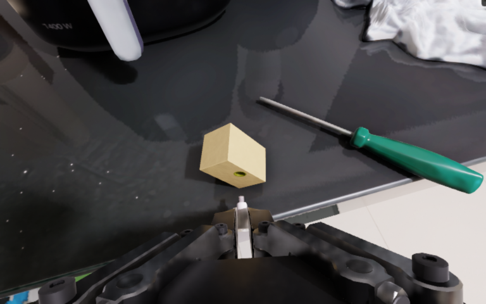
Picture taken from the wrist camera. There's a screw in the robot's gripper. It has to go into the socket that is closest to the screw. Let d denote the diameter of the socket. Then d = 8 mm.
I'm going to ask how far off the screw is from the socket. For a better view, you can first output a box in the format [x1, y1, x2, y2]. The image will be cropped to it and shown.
[180, 140, 280, 240]
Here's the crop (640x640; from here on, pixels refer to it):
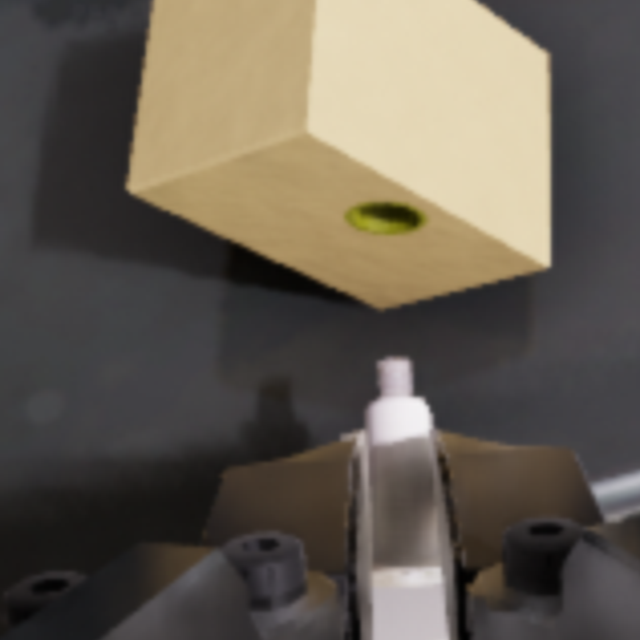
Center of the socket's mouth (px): (386, 218)
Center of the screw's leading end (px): (394, 360)
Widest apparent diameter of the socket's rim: 69 px
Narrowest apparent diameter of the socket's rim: 28 px
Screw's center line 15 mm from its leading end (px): (401, 496)
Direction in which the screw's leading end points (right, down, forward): [-0.06, -0.87, 0.49]
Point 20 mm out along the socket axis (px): (378, 386)
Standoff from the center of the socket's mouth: 16.3 mm
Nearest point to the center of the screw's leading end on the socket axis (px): (379, 353)
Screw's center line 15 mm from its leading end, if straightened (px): (388, 496)
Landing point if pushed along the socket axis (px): (399, 227)

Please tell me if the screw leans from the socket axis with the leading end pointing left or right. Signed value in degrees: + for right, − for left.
-5

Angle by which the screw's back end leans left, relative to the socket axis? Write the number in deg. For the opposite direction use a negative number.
-5

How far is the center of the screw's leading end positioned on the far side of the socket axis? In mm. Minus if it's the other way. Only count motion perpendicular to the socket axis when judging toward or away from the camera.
2.4
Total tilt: 5°
